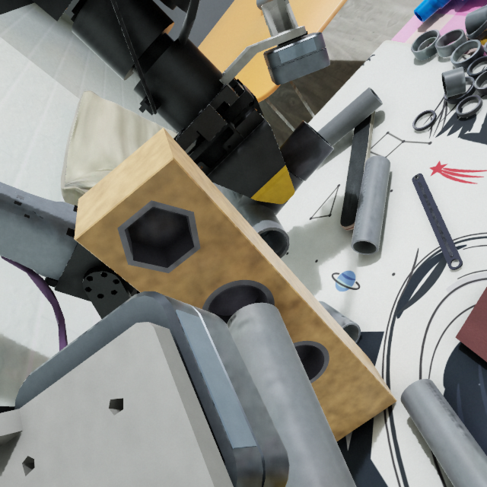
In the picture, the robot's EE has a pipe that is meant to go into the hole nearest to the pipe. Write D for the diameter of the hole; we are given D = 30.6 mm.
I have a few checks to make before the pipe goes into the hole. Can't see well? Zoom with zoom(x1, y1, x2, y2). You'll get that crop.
zoom(140, 217, 410, 487)
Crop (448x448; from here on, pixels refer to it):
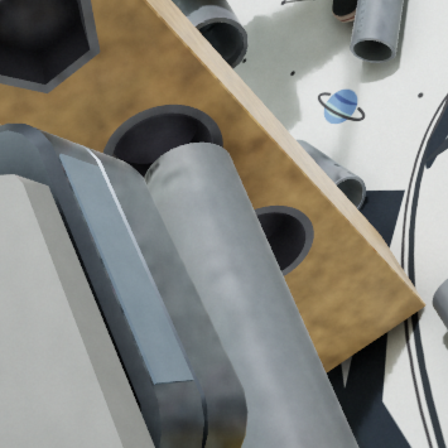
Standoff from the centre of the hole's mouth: 8.2 mm
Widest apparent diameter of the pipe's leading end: 92 px
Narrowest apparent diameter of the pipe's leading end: 57 px
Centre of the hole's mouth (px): (163, 155)
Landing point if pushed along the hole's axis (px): (180, 156)
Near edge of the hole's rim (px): (148, 117)
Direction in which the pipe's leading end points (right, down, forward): [-0.27, -0.62, 0.73]
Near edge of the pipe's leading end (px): (177, 146)
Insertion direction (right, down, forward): [-0.24, -0.51, 0.83]

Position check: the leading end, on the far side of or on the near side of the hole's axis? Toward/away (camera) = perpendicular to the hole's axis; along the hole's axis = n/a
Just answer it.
Far side

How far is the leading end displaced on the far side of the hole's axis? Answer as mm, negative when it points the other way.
+2.6

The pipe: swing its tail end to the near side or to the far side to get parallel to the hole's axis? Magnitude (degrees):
Near side, 9 degrees

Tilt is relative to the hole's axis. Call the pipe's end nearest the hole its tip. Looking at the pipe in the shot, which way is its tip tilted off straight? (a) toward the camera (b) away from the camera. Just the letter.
a
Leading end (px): (187, 174)
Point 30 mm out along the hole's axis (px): (190, 227)
